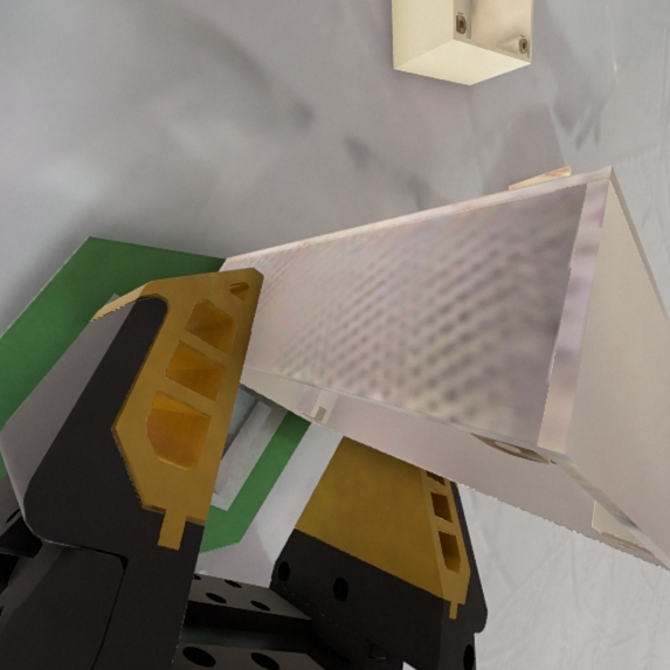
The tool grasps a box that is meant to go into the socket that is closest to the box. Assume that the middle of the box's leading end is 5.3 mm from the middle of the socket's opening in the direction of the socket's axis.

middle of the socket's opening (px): [176, 414]
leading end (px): [271, 345]
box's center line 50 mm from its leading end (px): [363, 366]
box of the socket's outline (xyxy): [42, 316, 273, 495]
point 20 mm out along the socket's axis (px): [193, 439]
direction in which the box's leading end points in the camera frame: [-0.57, -0.02, 0.82]
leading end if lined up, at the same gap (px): [180, 420]
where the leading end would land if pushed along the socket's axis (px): [264, 342]
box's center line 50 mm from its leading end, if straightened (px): [357, 386]
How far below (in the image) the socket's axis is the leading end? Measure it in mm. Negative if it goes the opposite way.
-22
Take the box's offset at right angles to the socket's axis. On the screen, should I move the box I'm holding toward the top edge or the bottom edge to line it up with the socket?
bottom
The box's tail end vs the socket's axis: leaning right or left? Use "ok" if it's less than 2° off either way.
right
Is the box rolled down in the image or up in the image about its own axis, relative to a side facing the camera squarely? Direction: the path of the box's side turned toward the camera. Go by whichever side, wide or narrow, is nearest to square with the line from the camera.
up
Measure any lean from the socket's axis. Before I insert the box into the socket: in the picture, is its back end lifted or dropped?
Lifted
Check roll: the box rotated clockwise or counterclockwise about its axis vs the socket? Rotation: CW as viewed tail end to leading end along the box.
counterclockwise
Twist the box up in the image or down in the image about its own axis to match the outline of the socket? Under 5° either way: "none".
none
